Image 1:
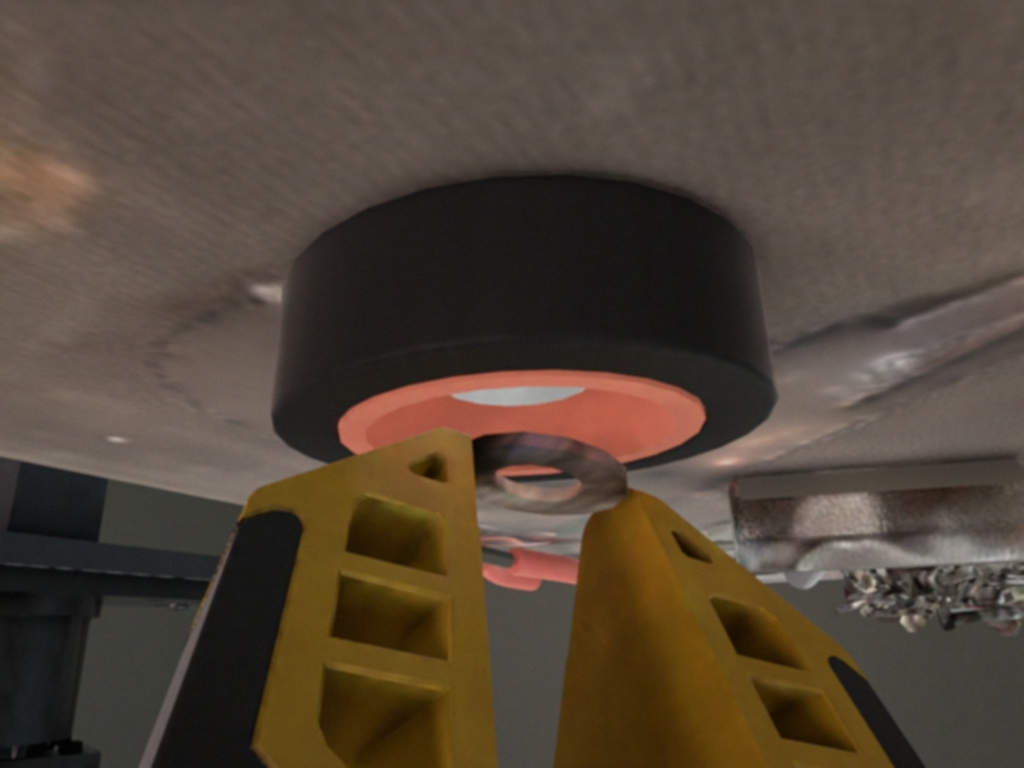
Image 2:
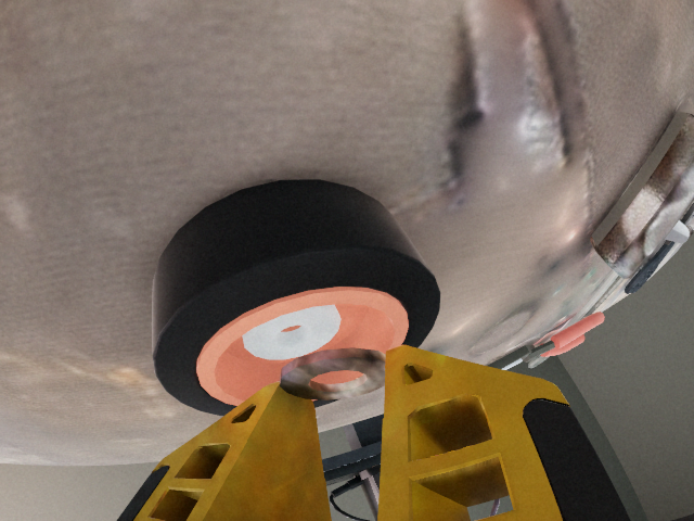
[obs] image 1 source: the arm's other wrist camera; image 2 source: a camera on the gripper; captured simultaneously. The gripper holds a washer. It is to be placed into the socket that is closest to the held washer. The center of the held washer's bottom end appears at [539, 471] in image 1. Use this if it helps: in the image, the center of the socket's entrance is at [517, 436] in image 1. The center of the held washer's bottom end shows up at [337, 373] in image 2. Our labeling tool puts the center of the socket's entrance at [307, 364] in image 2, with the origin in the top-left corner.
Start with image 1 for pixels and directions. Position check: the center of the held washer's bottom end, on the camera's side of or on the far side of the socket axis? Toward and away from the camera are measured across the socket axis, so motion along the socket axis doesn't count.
Far side
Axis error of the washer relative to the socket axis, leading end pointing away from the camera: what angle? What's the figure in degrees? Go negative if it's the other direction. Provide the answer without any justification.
11
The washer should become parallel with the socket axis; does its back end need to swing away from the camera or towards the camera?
Away
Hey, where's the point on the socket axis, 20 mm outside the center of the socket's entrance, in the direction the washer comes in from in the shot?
[521, 579]
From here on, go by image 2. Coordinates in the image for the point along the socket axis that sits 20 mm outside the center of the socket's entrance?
[336, 446]
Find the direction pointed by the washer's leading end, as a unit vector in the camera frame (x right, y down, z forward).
[-0.12, -0.75, 0.65]
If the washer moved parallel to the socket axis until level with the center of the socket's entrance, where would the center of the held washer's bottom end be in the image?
[331, 358]
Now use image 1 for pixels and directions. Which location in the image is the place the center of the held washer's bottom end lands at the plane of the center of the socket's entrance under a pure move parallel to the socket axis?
[538, 444]
